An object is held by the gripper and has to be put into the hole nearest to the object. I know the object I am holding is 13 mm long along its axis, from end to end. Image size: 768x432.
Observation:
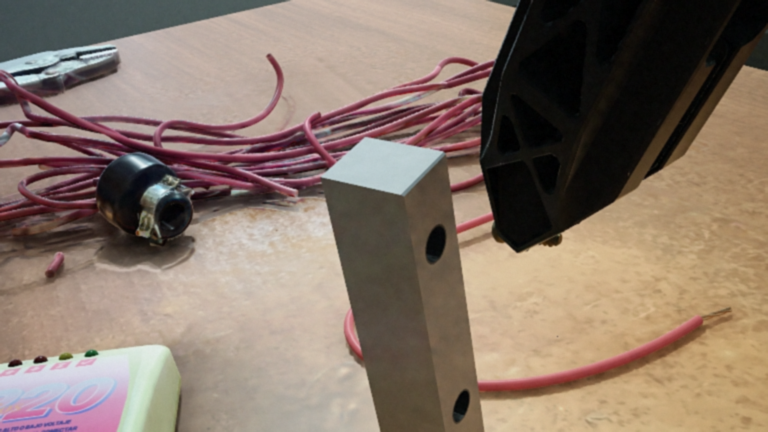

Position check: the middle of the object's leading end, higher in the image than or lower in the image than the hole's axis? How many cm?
0.59 cm higher
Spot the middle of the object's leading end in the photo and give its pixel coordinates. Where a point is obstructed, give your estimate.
(494, 227)
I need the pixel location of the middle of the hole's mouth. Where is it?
(436, 244)
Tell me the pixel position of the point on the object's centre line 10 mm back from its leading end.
(543, 236)
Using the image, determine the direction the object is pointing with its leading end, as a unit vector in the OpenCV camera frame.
[-0.82, -0.17, 0.55]
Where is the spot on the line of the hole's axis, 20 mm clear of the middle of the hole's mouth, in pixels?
(528, 267)
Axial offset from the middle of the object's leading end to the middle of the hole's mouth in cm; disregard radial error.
1.17 cm
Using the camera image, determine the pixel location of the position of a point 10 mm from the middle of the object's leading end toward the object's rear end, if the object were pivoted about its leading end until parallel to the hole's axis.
(543, 238)
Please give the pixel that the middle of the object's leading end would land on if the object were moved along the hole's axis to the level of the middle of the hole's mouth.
(441, 214)
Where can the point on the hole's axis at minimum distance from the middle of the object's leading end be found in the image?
(488, 257)
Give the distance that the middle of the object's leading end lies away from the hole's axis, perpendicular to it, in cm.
0.59
